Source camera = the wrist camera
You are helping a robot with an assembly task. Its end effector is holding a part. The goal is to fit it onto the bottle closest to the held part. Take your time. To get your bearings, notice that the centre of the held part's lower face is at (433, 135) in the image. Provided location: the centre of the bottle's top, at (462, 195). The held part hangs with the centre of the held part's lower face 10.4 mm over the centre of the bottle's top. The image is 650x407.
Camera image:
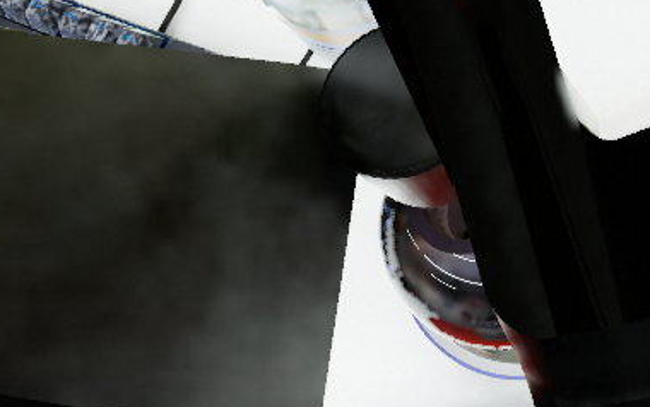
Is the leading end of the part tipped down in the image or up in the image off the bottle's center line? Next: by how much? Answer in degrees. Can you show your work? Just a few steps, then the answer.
Leading end at (433, 135)
20 mm back along its center line: (398, 93)
If it were straight, that would be at (401, 97)
The difference has a component of 4.9 px up in the image
At about 6.2 px/mm, that's 4.9 / 6.2 = 0.8 mm
Its tail end leans asin(0.8 / 20) = 2° that way, so its leading end points down in the image
Answer: 2° down

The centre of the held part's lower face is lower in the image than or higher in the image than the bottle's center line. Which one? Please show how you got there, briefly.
Leading end at (433, 135), bottle at (462, 195)
Gap along the axis ≈ 10.4 mm
Pushed straight on, it lands at (446, 150)
Its miss has a component of 46.0 px up in the image
Scale that way ≈ 5.04 px/mm
Offset = 46.0 / 5.04 = 9.1 mm
Answer: higher

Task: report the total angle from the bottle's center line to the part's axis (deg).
3

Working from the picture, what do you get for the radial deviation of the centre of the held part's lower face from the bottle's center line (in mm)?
9.7
